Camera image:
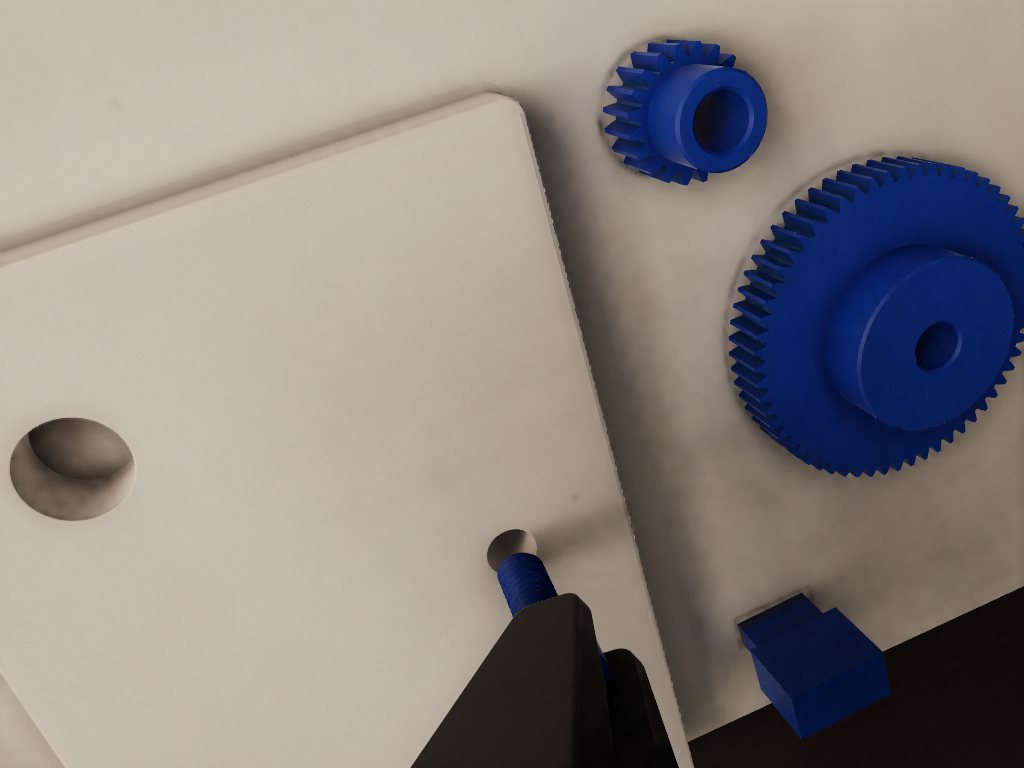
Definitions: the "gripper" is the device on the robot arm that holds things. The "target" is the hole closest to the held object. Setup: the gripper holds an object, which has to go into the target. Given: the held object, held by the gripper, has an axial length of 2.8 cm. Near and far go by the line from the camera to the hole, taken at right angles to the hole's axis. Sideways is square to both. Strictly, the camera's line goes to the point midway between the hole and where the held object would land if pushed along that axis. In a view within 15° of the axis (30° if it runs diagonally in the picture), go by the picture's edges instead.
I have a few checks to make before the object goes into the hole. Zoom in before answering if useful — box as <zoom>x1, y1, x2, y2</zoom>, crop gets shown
<zoom>450, 510, 550, 610</zoom>
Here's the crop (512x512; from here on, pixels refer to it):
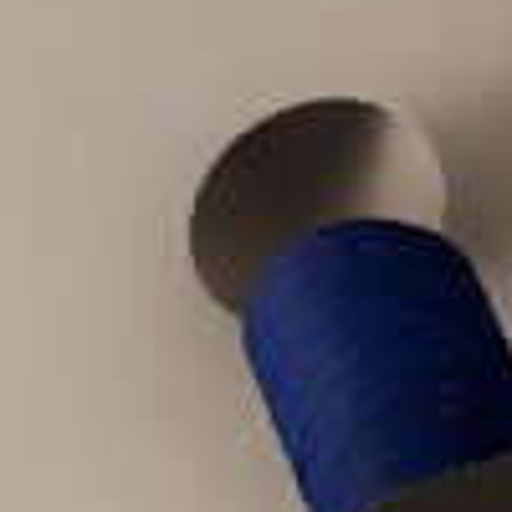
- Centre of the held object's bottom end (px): [358, 310]
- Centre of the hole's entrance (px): [318, 217]
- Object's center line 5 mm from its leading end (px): [397, 398]
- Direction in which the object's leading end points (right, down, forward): [-0.25, -0.41, 0.88]
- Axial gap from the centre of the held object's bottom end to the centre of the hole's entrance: 5 mm
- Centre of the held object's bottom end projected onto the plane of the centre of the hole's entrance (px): [316, 232]
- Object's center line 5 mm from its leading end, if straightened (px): [403, 390]
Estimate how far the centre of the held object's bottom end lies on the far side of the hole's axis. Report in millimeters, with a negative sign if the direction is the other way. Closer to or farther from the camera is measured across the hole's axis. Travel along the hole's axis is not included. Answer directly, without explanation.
0
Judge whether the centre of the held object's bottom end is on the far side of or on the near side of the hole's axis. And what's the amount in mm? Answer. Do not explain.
0 mm
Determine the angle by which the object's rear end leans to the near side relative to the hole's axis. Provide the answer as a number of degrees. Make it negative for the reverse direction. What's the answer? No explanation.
-2
